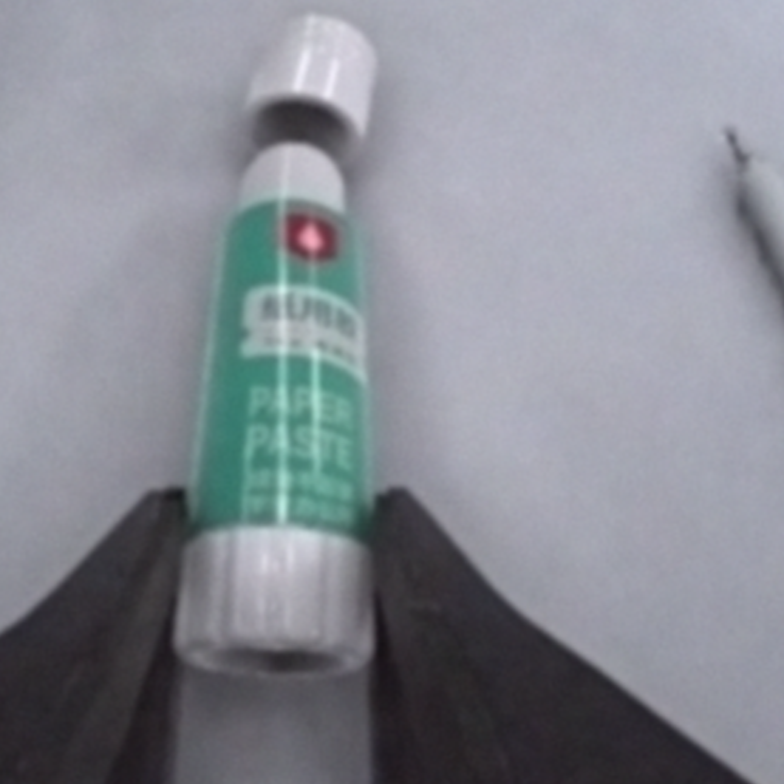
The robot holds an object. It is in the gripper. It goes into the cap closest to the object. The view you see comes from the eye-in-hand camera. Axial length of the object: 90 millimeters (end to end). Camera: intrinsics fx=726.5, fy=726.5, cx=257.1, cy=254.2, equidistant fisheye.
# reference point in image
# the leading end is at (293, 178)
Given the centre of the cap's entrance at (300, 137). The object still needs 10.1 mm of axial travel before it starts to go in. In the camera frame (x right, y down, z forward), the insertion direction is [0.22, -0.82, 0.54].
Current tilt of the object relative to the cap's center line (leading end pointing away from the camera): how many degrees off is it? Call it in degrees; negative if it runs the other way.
11
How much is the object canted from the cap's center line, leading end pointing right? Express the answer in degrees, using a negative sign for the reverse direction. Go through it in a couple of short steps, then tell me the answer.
Leading end at (293, 178)
50 mm back along its center line: (284, 398)
If it were straight, that would be at (233, 414)
The difference has a component of 44.2 px right
At about 6.4 px/mm, that's 44.2 / 6.4 = 6.9 mm
Its back end leans asin(6.9 / 50) = 8° that way, so its leading end points left
=> -8
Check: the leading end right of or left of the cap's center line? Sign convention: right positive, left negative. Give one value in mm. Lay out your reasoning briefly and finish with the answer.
Leading end at (293, 178), cap at (300, 137)
Gap along the axis ≈ 10.1 mm
Pushed straight in, it lands at (302, 140)
Its miss has a component of 2.7 px right
Scale that way ≈ 4.89 px/mm
Offset = 2.7 / 4.89 = 0.6 mm
=> 0.6
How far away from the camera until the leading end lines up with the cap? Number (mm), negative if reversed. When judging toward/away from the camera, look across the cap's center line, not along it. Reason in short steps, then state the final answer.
Leading end at (293, 178), cap at (300, 137)
Gap along the axis ≈ 10.1 mm
Pushed straight in, it lands at (302, 140)
Its miss has a component of 3.2 px away from the camera
Scale that way ≈ 3.26 px/mm
Offset = 3.2 / 3.26 = 1.0 mm
=> -1.0
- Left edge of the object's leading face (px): (248, 171)
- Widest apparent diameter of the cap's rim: 102 px
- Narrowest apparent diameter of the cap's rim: 68 px
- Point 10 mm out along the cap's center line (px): (291, 173)
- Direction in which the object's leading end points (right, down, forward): [0.06, -0.73, 0.68]
